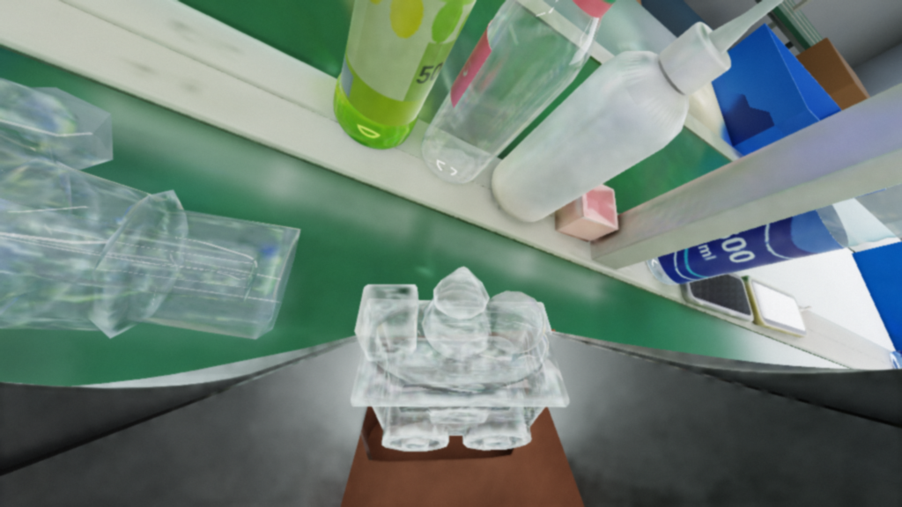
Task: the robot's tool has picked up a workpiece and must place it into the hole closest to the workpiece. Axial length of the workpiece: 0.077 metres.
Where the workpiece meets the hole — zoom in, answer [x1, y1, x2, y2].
[280, 137, 650, 507]
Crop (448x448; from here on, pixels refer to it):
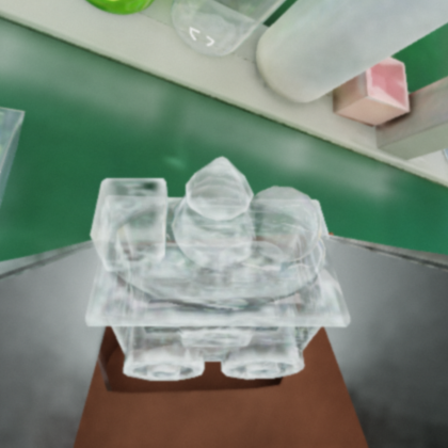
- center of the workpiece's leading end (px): (211,321)
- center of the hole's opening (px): (194,329)
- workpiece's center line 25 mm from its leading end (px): (211,288)
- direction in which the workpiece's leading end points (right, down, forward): [0.01, 0.70, 0.71]
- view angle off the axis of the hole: 28°
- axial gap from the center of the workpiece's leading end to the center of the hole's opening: 4 mm
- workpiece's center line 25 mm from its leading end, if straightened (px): (206,274)
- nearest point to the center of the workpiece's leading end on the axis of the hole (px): (193,323)
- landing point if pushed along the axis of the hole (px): (211,327)
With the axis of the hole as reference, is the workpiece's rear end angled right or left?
right
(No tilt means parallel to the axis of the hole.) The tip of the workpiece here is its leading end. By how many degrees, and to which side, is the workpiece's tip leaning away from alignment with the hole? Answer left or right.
2 degrees, left
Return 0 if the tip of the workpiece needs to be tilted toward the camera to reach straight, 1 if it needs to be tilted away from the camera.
0
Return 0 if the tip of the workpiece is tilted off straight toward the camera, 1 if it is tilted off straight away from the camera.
1
